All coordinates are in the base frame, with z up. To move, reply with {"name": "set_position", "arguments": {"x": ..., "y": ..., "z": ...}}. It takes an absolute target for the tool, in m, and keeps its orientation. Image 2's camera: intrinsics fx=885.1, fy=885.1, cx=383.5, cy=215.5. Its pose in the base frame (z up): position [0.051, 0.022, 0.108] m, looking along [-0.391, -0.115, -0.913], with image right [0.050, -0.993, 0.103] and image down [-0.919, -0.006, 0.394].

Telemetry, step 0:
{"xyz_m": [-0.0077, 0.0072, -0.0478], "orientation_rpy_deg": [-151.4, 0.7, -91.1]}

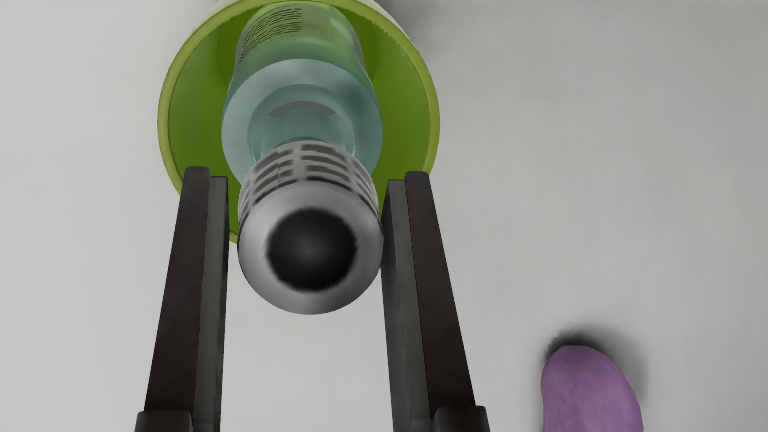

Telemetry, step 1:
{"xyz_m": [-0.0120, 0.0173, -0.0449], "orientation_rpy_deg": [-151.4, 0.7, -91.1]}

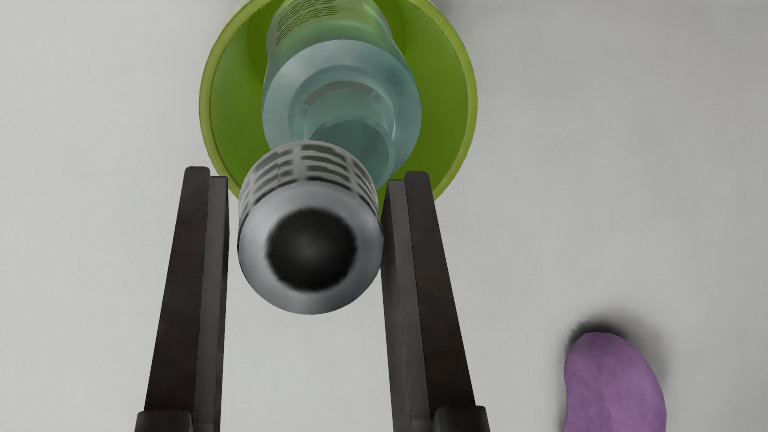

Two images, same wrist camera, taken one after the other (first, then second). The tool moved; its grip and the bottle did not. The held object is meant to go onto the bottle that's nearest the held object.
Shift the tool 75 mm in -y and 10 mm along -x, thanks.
{"name": "set_position", "arguments": {"x": -0.0220, "y": -0.0577, "z": -0.0449}}

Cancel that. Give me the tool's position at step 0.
[-0.0077, 0.0072, -0.0478]
